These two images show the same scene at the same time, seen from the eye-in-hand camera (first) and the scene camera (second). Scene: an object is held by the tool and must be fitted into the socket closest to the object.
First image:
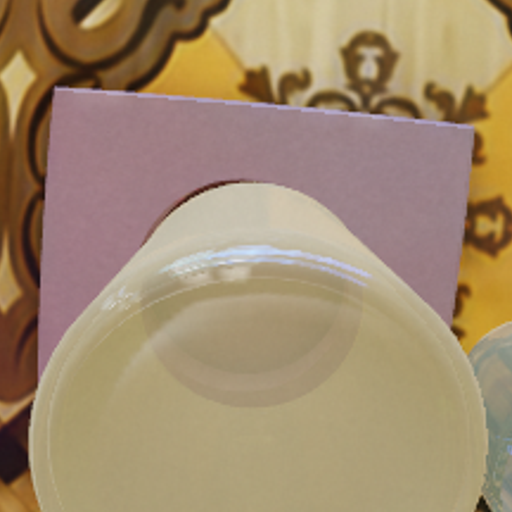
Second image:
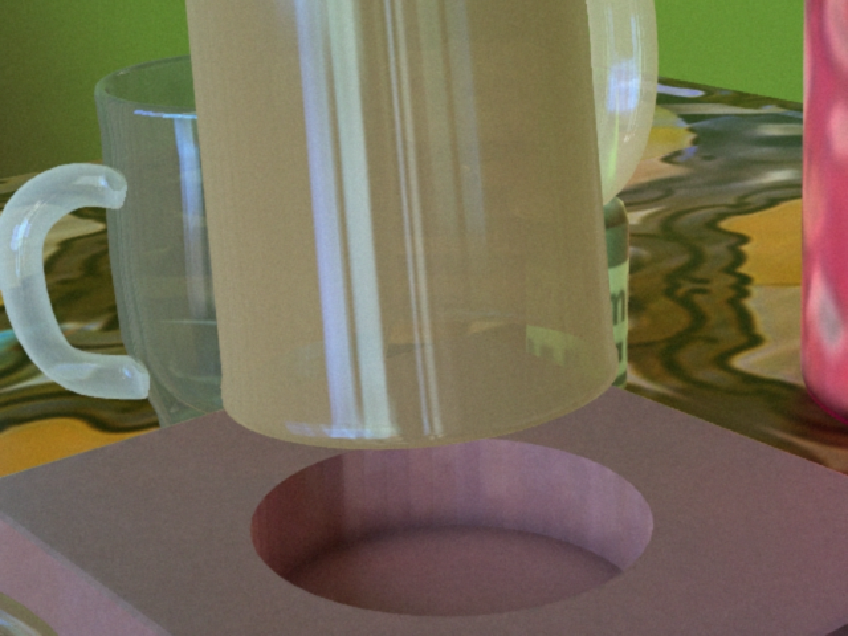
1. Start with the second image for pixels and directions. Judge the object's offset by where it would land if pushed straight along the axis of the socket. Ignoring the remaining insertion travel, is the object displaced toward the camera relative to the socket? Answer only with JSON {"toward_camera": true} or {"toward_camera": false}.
{"toward_camera": false}
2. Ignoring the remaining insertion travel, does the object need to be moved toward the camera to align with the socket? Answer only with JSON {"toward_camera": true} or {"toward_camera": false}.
{"toward_camera": true}
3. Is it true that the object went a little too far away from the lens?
Yes
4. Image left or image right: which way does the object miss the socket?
Image left
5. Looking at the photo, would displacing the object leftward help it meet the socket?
No
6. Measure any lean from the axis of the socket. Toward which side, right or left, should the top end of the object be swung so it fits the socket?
right
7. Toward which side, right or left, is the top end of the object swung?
left
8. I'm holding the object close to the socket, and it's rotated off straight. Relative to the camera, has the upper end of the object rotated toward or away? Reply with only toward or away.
away
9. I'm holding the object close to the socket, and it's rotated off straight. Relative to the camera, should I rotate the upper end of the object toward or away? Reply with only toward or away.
toward
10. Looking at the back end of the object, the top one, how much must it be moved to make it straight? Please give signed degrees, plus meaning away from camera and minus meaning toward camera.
-3°
